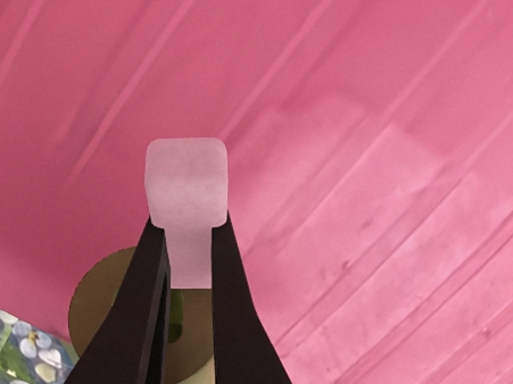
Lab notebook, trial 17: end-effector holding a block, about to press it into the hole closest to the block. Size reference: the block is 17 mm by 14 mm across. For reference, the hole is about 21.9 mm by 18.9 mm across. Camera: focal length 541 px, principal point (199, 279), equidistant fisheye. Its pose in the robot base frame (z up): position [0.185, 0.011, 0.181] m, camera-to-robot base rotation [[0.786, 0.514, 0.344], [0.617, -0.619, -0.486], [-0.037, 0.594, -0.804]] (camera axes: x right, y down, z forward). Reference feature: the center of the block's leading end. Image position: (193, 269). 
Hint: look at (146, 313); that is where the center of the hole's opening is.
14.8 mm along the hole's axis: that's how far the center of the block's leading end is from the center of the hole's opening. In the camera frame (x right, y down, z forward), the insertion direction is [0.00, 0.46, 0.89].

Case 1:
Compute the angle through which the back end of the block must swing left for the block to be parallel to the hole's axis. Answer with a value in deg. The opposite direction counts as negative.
-1
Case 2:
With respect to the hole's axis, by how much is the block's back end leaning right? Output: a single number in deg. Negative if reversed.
-1
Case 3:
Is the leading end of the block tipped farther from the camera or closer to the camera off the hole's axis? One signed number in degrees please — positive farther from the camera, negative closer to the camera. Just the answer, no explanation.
1
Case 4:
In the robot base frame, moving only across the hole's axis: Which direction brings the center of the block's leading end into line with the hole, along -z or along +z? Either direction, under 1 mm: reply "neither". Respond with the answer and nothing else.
+z
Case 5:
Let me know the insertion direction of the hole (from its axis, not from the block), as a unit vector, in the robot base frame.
[0.54, -0.71, -0.44]
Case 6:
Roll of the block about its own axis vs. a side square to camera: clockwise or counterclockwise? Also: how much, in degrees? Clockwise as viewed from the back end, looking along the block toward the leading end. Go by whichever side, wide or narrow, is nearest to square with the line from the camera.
4° clockwise
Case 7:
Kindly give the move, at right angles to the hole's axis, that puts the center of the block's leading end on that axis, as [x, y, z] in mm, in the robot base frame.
[-9.2, -11.2, 6.8]
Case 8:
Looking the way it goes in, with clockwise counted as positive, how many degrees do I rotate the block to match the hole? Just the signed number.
+2
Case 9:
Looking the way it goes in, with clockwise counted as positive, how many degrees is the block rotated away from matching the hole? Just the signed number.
-2
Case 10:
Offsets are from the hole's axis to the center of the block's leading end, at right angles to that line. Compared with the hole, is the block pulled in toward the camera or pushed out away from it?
Pushed out
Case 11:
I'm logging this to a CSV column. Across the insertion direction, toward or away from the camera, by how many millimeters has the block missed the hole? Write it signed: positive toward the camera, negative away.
-5.1
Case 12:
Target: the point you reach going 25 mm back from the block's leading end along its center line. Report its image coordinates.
(190, 222)
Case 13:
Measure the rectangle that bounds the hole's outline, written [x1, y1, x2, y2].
[109, 284, 183, 343]
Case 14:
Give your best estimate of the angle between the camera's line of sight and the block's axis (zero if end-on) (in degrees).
27
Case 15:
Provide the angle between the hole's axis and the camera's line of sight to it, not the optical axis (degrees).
24
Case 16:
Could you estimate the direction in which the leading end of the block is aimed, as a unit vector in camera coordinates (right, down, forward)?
[0.03, 0.43, 0.90]
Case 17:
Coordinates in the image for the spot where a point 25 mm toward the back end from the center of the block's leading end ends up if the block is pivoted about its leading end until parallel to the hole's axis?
(192, 220)
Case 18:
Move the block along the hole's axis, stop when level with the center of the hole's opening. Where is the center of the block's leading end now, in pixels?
(194, 292)
